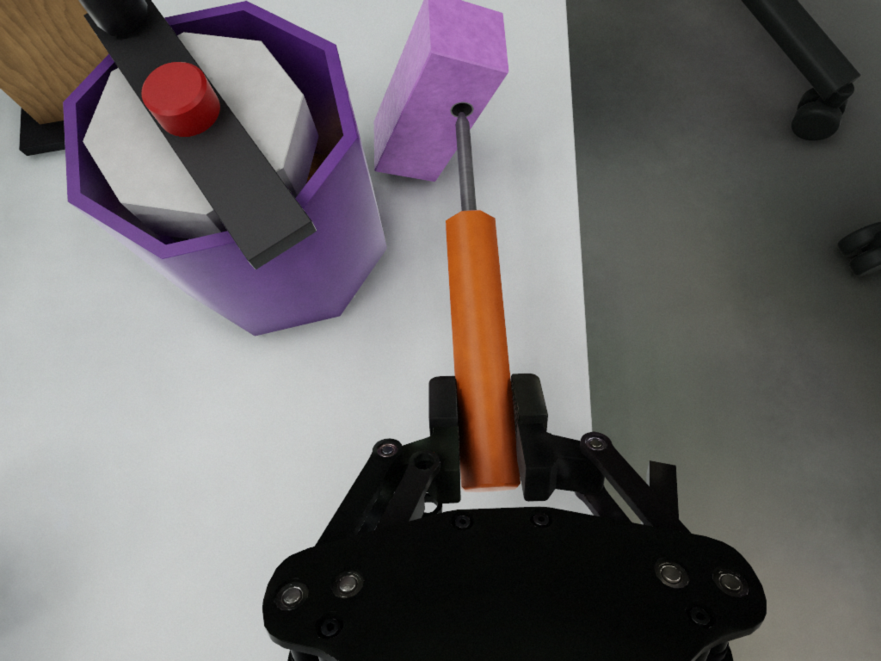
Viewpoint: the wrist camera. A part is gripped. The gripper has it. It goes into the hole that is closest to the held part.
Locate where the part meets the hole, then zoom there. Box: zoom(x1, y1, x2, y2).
zoom(390, 70, 510, 190)
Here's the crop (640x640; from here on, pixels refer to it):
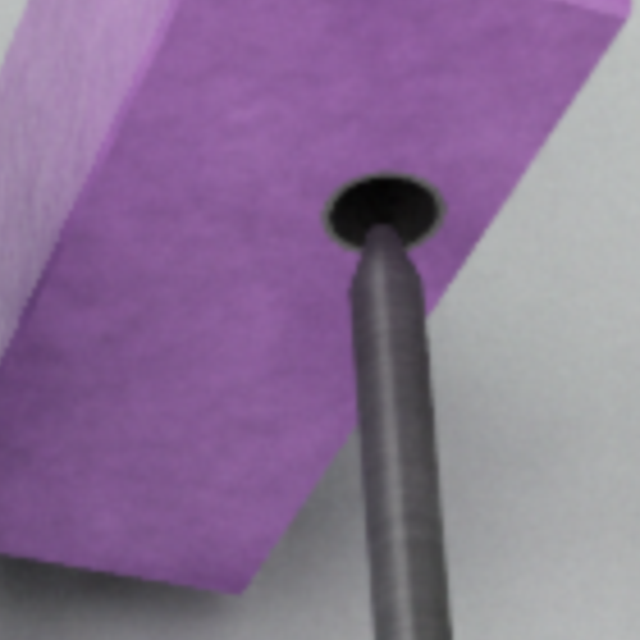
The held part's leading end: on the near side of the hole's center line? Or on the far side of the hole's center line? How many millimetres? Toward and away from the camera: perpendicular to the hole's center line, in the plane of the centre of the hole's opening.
near side, 3.0 mm
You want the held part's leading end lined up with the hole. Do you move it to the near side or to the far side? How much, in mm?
far side, 3.0 mm
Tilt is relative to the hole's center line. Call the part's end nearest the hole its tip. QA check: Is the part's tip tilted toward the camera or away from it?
The tip is tilted 3° away from the camera.
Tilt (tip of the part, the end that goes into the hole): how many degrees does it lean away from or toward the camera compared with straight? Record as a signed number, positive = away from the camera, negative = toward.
3°
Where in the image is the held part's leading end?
[381, 230]
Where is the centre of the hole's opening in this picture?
[383, 214]
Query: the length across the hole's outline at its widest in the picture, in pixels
109 px
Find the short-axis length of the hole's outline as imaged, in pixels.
73 px
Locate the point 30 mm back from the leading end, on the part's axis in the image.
[410, 605]
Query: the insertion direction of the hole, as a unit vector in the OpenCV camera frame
[-0.05, -0.95, 0.30]
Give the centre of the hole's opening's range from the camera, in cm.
21.7 cm
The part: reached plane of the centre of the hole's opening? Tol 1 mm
no
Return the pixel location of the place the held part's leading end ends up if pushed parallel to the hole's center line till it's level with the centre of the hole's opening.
[378, 184]
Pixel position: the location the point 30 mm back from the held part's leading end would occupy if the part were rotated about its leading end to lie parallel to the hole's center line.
[408, 621]
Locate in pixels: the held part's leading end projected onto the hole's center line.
[387, 259]
